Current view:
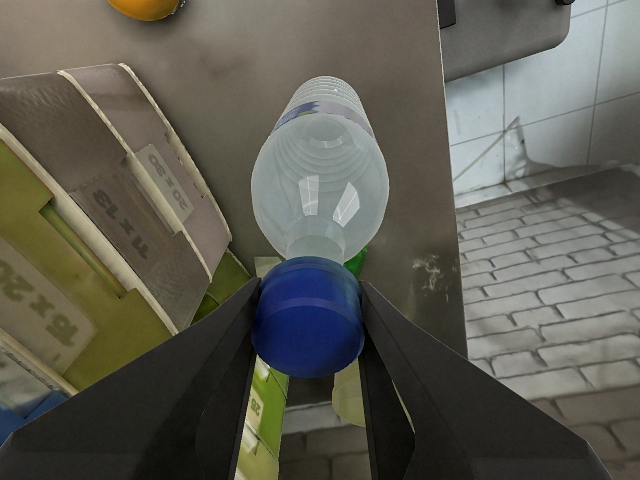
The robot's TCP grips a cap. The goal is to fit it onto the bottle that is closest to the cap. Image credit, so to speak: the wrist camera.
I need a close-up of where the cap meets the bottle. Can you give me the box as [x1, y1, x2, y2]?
[210, 130, 450, 370]
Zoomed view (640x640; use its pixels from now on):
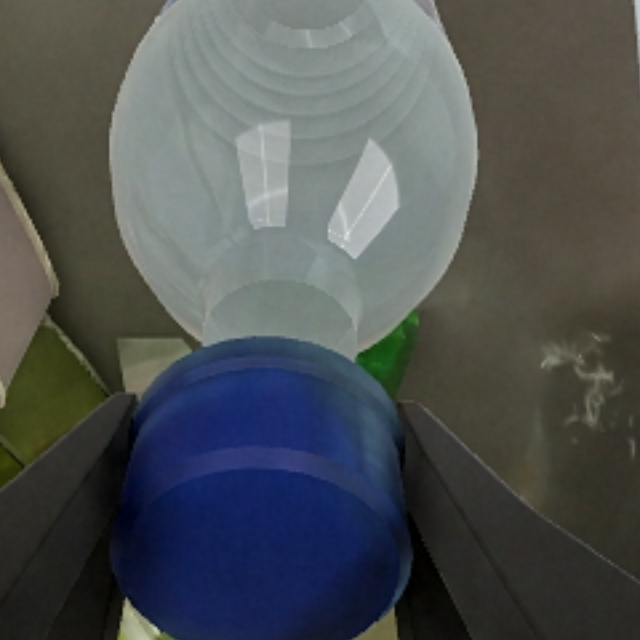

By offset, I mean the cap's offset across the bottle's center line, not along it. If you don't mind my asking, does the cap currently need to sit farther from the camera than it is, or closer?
farther

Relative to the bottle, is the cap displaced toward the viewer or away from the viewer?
Toward the viewer

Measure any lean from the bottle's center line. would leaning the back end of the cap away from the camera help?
yes

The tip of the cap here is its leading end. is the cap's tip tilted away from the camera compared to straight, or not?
yes

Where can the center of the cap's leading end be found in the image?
(266,450)

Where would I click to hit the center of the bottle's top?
(279,346)

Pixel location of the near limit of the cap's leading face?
(275,336)

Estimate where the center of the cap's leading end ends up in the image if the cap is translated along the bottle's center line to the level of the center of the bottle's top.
(278,307)

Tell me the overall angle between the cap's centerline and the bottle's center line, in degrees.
2
